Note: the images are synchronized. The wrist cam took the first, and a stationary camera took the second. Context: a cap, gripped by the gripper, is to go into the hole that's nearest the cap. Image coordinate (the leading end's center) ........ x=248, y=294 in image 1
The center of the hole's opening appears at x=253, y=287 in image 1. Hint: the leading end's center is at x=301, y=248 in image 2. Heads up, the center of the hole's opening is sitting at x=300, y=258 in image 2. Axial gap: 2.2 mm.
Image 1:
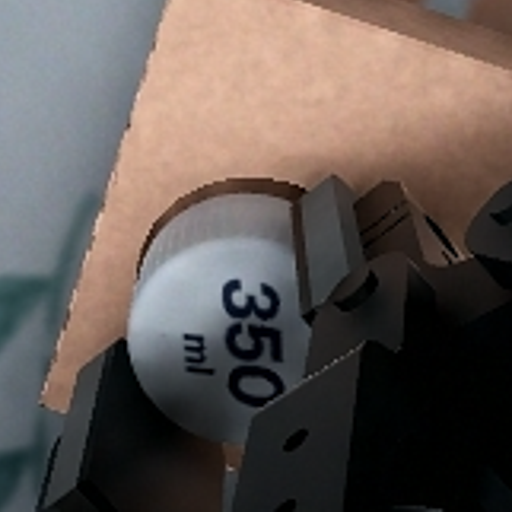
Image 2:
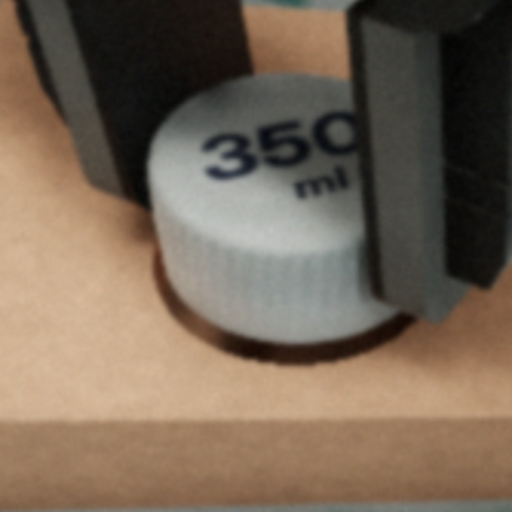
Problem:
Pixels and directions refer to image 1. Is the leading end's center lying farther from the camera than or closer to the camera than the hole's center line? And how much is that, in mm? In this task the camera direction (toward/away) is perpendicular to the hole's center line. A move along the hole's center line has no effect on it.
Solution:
farther, 0.1 mm
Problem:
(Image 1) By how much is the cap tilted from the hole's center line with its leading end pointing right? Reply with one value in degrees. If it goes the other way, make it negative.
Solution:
-1
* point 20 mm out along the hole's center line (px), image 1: x=242, y=361
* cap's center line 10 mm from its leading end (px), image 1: x=244, y=330
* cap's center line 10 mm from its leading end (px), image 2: x=296, y=183
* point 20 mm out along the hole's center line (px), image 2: x=292, y=125
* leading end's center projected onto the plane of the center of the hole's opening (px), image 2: x=302, y=262
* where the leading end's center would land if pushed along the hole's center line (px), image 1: x=249, y=287
